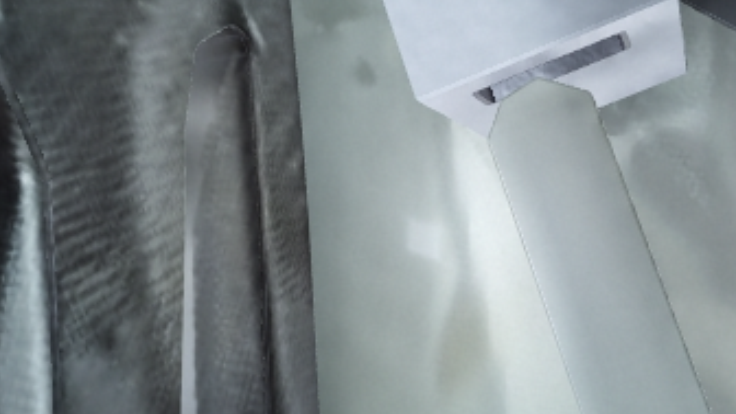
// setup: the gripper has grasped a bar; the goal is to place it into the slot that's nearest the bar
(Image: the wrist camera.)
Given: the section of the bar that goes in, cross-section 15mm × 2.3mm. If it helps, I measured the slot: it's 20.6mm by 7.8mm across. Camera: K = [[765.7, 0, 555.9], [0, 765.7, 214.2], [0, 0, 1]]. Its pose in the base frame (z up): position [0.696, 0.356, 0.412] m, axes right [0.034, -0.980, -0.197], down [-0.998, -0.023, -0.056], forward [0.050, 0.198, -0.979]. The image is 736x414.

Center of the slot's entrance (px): (552, 70)
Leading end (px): (525, 84)
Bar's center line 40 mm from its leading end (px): (628, 377)
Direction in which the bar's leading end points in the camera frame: [-0.32, -0.93, 0.15]
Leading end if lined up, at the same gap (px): (556, 81)
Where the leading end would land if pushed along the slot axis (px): (521, 72)
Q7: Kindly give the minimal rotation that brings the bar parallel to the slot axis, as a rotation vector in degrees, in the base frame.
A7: [1, -2, 0]
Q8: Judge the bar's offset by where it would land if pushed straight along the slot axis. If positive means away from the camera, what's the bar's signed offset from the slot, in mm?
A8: -3.9 mm
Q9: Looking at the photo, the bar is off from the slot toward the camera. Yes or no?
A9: Yes
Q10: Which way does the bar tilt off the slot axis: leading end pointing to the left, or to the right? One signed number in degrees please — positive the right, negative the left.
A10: 0
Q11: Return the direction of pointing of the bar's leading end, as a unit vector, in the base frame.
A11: [0.93, 0.37, -0.03]
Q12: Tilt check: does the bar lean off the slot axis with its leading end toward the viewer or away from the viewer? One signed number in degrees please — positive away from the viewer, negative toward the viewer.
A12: 2
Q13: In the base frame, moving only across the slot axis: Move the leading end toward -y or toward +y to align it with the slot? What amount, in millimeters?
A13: -y, 3.3 mm
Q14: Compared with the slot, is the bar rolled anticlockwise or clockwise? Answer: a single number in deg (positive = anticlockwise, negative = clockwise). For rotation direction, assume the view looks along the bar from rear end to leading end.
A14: -1
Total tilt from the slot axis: 2°
